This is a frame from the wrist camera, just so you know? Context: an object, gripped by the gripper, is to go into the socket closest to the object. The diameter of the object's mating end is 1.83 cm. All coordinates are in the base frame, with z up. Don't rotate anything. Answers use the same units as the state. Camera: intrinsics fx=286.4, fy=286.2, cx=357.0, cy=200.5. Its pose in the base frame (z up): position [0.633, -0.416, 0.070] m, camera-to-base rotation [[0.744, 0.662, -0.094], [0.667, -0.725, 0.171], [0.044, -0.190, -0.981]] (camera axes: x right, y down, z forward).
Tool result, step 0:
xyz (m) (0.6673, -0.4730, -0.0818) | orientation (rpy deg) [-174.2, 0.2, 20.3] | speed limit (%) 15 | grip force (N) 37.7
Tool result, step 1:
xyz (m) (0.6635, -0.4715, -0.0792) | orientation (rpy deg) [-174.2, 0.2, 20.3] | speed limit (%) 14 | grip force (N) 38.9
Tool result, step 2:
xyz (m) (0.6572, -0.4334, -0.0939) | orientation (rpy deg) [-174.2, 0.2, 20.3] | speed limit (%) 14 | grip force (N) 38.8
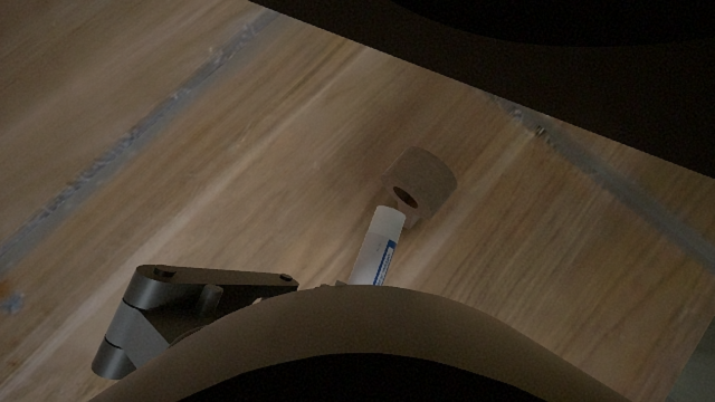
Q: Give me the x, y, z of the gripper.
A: (0.6572, -0.4334, -0.0939)
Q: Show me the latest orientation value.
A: [-174.2, 0.2, 20.3]
